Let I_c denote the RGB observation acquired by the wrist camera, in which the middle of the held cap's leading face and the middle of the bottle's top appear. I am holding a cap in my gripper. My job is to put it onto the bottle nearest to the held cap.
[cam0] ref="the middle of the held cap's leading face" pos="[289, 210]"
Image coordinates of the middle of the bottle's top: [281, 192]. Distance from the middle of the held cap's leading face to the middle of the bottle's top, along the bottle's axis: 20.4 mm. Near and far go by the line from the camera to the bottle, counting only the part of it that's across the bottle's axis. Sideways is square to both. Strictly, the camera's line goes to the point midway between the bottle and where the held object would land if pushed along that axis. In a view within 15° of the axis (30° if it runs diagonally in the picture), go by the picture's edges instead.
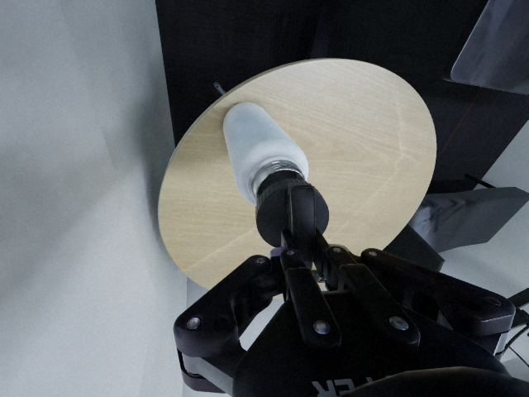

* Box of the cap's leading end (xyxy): [255, 178, 323, 238]
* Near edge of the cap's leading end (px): [274, 181]
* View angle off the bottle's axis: 38.4°
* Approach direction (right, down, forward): [-0.23, -0.57, 0.79]
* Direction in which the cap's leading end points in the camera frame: [-0.06, -0.41, 0.91]
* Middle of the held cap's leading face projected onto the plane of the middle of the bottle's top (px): [283, 198]
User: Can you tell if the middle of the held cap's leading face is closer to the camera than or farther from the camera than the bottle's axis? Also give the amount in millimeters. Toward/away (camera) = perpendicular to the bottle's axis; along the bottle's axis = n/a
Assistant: Farther, 8.4 mm
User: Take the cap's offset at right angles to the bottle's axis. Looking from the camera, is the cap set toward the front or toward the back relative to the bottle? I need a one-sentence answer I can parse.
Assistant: It is set toward the back.
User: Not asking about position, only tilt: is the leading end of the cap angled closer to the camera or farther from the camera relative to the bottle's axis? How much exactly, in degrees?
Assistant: Farther, 14.6°
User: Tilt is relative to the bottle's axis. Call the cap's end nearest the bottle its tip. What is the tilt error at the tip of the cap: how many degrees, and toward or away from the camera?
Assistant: 14.6° away from the camera
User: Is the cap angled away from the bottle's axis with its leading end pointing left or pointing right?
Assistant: Right
